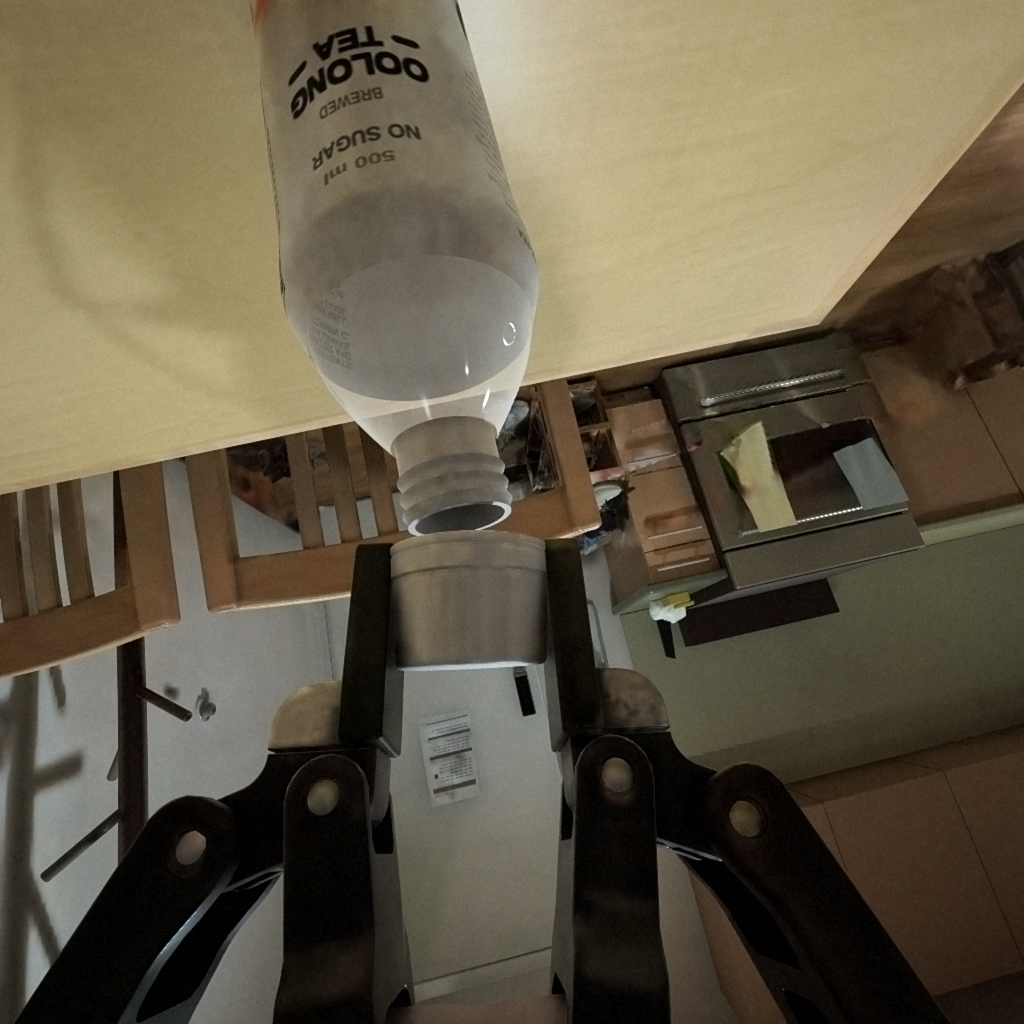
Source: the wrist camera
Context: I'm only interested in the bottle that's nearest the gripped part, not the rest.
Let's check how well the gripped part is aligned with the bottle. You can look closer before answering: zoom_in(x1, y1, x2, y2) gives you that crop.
zoom_in(250, 390, 620, 760)
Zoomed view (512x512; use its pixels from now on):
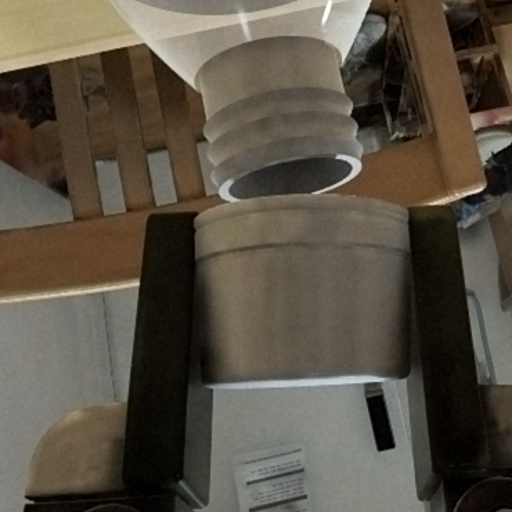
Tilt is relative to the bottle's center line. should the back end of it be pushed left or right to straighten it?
right
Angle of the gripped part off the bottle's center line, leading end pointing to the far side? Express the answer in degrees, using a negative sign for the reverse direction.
0
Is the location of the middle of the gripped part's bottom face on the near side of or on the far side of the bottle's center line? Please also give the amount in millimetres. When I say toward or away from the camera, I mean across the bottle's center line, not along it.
Near side, 14.3 mm
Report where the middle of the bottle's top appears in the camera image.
[291, 180]
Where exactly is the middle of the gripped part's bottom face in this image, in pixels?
[303, 222]
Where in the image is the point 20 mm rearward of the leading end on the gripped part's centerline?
[307, 359]
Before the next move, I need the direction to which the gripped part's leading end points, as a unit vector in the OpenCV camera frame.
[-0.05, -0.95, 0.30]
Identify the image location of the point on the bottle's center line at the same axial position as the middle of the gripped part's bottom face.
[303, 242]
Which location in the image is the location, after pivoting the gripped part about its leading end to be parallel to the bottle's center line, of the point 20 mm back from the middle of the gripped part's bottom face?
[330, 356]
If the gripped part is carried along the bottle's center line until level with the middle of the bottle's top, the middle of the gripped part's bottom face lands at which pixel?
[289, 154]
